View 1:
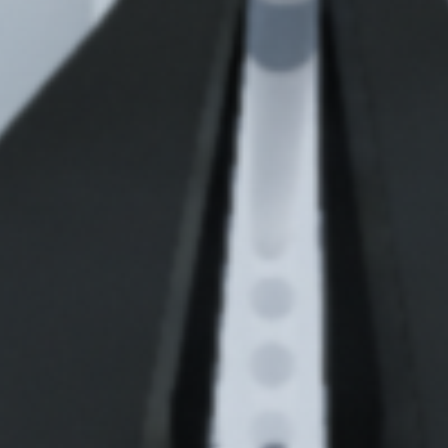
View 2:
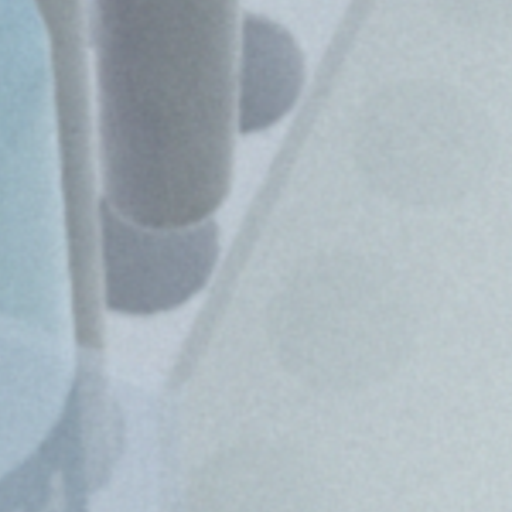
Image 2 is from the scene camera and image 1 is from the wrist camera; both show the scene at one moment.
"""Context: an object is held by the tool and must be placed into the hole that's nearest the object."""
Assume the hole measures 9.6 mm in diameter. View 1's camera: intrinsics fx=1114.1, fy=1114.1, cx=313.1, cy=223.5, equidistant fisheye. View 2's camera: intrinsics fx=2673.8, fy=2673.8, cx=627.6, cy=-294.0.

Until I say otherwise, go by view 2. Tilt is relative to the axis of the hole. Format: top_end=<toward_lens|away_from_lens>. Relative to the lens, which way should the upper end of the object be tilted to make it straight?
top_end=toward_lens
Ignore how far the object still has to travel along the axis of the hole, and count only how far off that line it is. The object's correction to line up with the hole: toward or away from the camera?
Toward
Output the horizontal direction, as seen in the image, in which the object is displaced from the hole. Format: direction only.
right
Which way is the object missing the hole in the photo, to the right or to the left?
It's missing it to the right.
